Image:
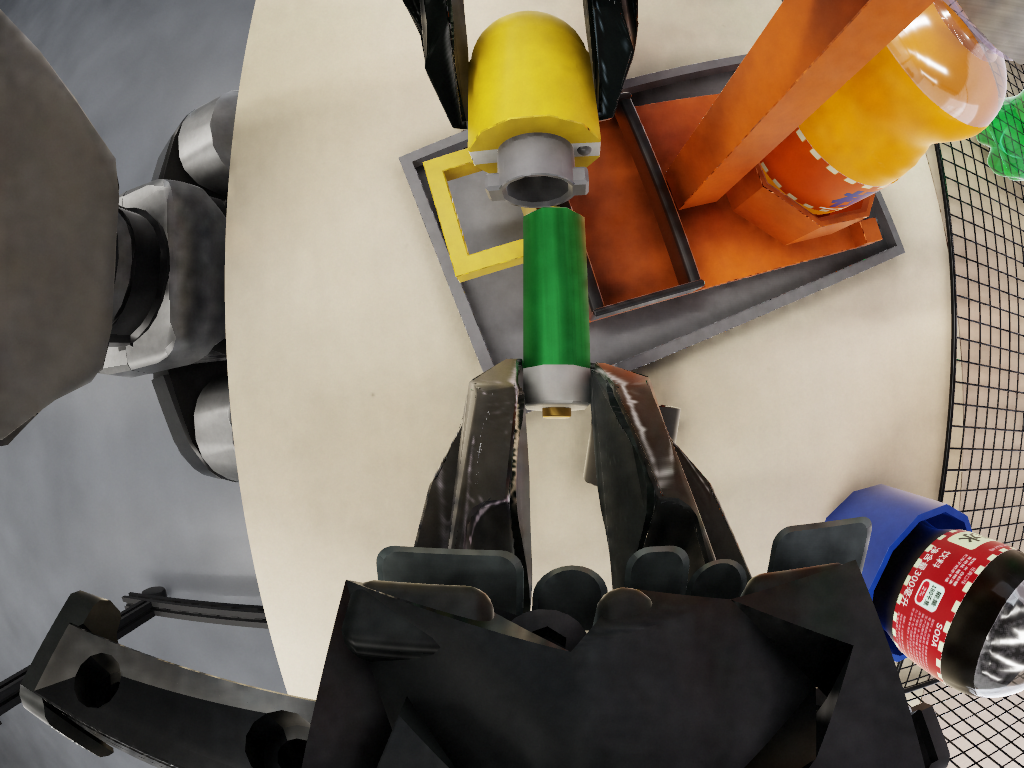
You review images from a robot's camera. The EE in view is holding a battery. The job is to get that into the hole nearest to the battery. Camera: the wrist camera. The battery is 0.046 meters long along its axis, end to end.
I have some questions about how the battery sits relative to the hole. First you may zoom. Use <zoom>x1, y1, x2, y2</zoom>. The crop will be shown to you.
<zoom>280, 100, 720, 540</zoom>
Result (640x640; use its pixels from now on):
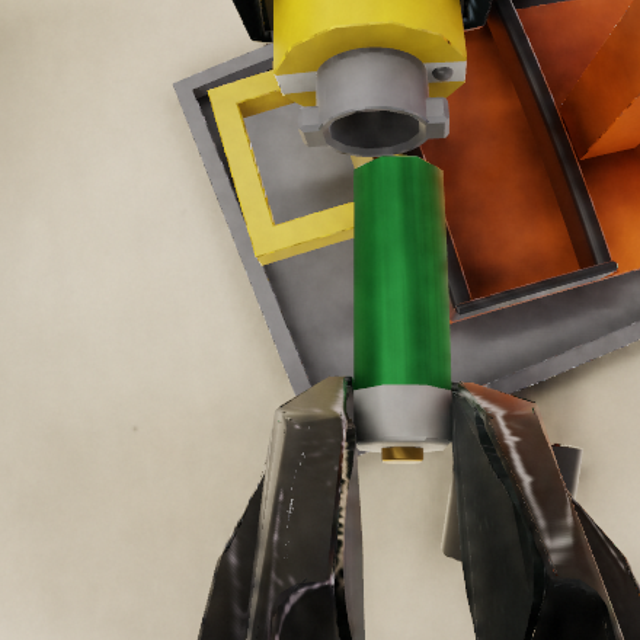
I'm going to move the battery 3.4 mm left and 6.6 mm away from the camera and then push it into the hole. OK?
Not yet. Tilt the battery's tail end 5 degrees away from the camera, pivoting on its leading end. Then make that move, and guide it straight in.
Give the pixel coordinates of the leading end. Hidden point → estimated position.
(397, 174)
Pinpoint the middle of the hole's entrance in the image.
(374, 134)
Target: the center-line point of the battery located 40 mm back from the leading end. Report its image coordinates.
(402, 421)
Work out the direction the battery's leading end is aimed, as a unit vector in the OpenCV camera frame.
[0.01, -0.99, 0.16]
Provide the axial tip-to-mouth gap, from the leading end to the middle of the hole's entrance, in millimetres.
10.7 mm
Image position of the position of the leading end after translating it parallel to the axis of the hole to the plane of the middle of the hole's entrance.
(393, 116)
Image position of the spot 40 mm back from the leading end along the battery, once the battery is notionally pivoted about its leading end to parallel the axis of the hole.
(409, 423)
